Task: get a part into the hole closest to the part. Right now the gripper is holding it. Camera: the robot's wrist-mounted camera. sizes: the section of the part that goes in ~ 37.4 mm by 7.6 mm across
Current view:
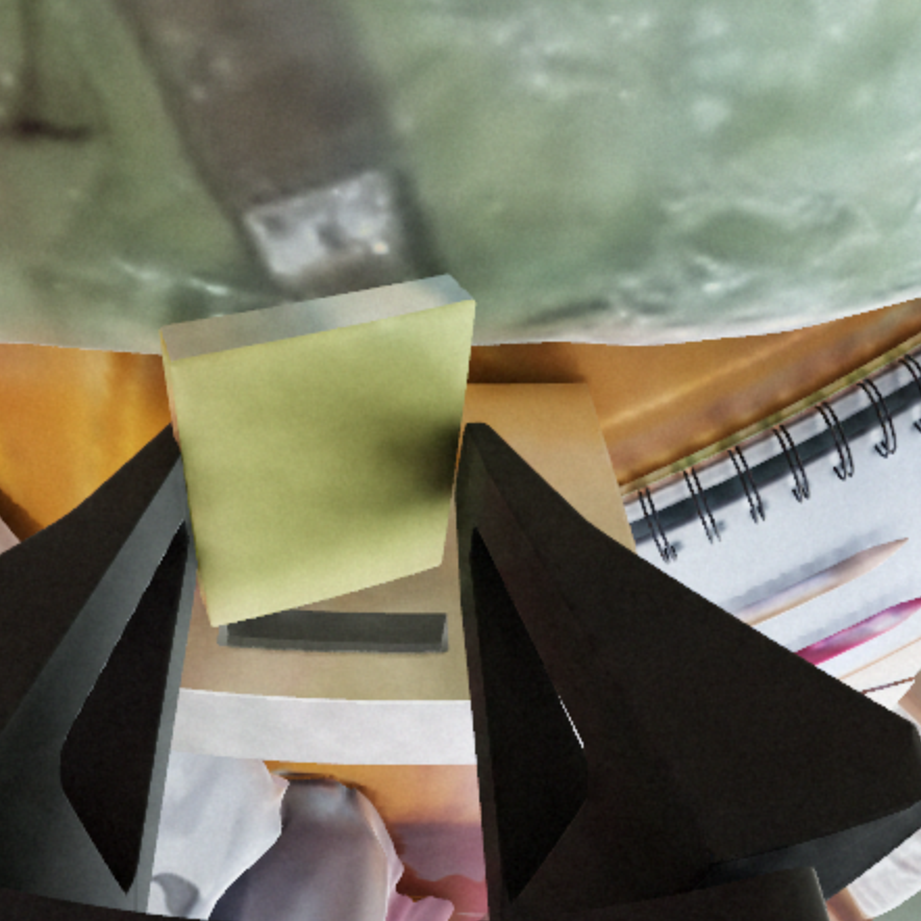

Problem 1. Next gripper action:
Roll the part 22.5 degrees clockwise, as seen from its rear end. Shift the part 1.6 mm right and 0.8 mm away from the camera. Then slide it straight in.
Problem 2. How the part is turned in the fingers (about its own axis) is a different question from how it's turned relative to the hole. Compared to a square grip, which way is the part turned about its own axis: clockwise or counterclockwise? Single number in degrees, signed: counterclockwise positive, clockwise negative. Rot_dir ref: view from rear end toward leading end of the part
20.6
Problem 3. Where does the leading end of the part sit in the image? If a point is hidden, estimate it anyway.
[323, 582]
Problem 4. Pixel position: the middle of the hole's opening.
[333, 632]
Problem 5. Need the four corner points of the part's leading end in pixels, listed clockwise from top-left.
[199, 593], [423, 535], [443, 567], [211, 630]
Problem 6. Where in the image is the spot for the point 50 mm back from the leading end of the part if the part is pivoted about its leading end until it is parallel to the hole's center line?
[320, 326]
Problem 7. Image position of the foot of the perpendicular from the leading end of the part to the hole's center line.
[333, 578]
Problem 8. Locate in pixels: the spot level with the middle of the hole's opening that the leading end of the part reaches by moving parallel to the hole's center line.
[323, 635]
